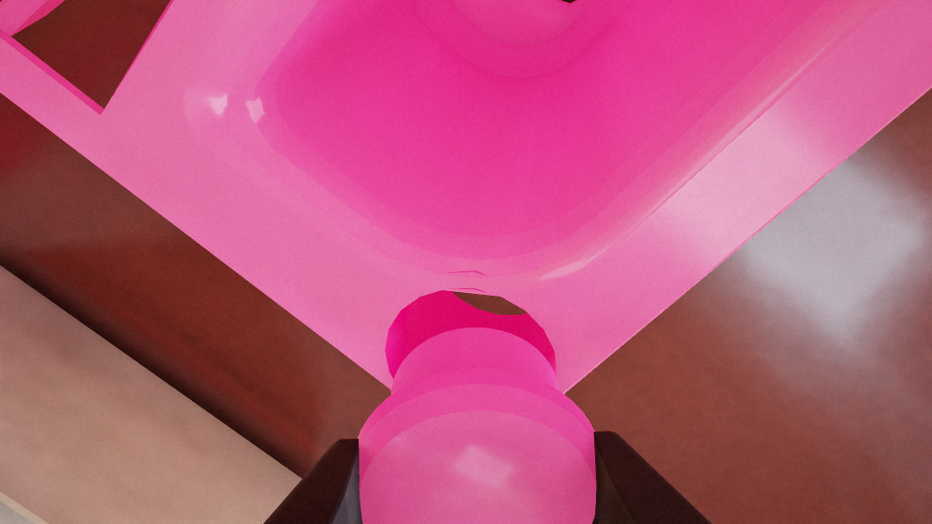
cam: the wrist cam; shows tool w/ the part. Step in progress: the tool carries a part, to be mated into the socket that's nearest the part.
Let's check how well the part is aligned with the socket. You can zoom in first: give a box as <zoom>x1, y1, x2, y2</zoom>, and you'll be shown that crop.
<zoom>360, 184, 700, 524</zoom>
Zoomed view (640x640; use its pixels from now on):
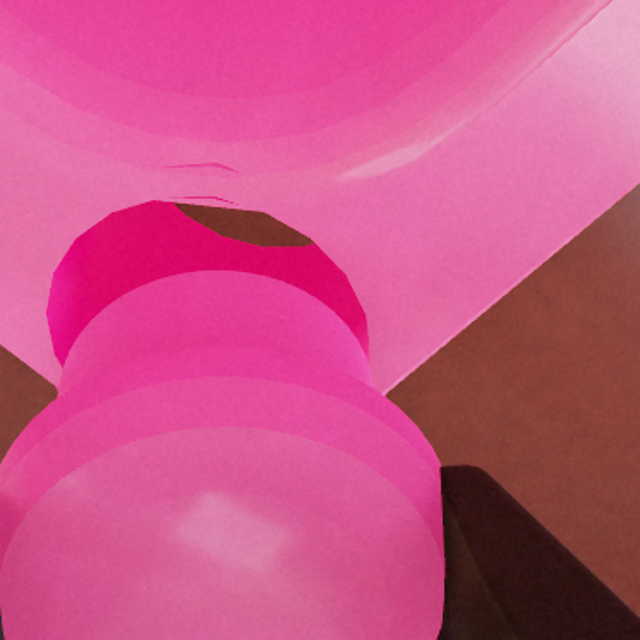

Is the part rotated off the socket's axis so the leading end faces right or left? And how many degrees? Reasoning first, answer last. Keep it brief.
Leading end at (215, 401)
20 mm back along its center line: (222, 604)
If it were straight, that would be at (159, 599)
The difference has a component of 61.2 px right
At about 16.58 px/mm, that's 61.2 / 16.58 = 3.7 mm
Its rear end leans asin(3.7 / 20) = 11° that way, so its leading end points left
So: 11° left
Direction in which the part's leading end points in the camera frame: [-0.01, -0.49, 0.87]
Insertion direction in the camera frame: [0.18, -0.48, 0.86]
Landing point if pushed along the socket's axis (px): (233, 338)
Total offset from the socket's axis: 2.1 mm
